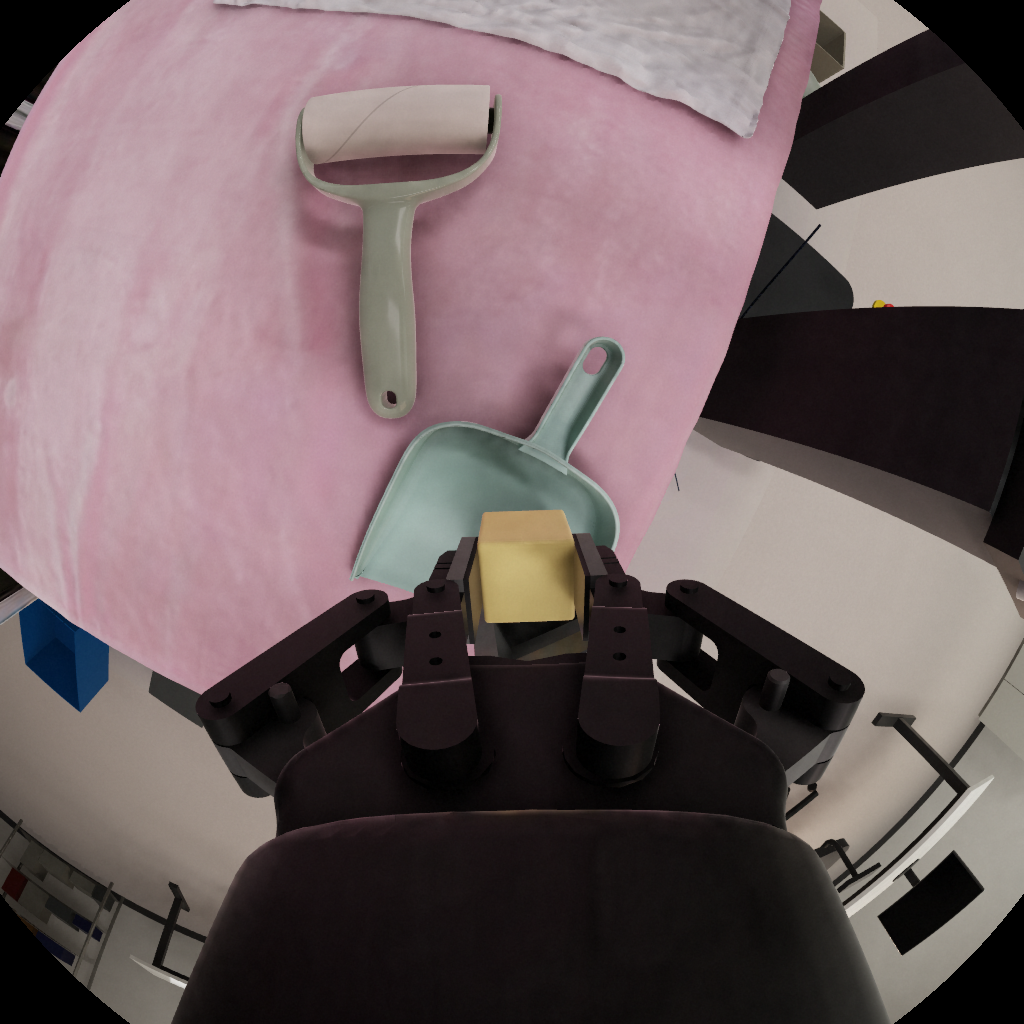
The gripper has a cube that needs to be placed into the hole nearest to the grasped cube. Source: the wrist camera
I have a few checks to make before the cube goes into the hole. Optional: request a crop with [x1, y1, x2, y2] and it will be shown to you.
[400, 480, 670, 750]
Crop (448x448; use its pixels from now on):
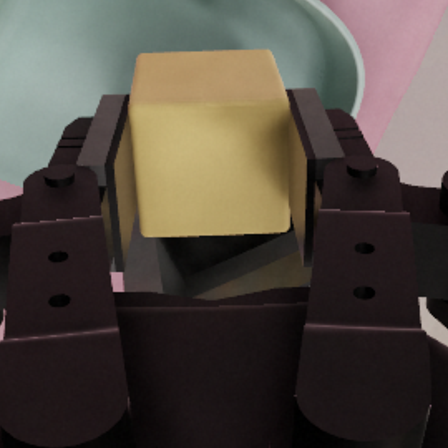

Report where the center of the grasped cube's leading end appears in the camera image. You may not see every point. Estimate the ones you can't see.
[213, 200]

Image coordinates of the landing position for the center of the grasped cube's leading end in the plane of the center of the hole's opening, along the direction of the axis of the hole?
[232, 235]

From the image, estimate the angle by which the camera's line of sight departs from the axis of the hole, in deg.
57°

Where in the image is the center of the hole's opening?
[223, 237]

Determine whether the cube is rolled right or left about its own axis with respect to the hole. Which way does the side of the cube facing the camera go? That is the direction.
Left

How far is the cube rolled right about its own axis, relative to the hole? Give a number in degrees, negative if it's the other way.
-7

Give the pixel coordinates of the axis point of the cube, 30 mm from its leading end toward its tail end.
[208, 79]

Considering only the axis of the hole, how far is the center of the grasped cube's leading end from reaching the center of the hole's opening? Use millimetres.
11.2 mm

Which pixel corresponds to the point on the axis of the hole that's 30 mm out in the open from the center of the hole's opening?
[169, 137]
